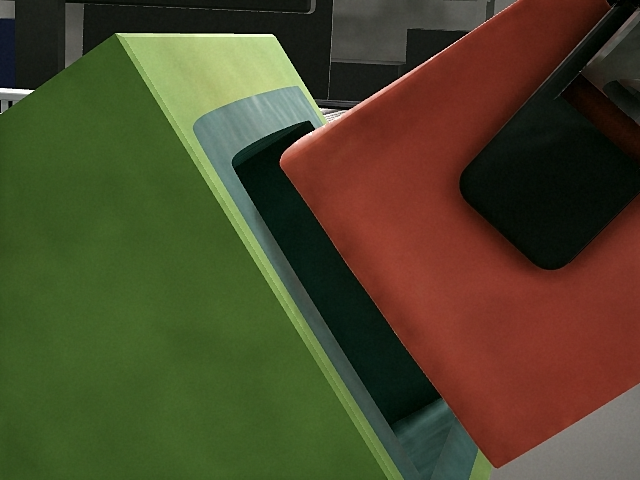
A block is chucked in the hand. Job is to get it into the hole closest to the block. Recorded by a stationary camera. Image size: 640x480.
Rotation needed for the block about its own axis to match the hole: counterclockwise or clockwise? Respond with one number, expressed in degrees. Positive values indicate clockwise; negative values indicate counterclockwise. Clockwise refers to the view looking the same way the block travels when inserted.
+1
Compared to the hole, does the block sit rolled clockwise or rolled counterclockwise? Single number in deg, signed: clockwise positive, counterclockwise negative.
-1
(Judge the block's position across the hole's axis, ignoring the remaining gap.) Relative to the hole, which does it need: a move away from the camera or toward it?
away
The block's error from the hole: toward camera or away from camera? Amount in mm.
Toward camera, 1.8 mm.
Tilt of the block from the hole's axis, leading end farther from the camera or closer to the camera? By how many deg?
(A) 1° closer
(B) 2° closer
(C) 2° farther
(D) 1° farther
B
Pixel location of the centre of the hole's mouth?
[361, 279]
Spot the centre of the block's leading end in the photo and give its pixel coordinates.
[402, 277]
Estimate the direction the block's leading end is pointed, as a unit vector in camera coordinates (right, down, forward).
[-0.79, 0.56, 0.24]
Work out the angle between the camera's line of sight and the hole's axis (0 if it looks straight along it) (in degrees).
74
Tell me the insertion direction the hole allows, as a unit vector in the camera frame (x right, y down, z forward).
[-0.82, 0.49, 0.29]
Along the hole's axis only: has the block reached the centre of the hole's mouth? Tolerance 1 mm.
no
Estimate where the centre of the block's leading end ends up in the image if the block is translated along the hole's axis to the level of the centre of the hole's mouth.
[368, 297]
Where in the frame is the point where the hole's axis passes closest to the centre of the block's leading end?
[395, 259]
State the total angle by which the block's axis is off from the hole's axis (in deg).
5
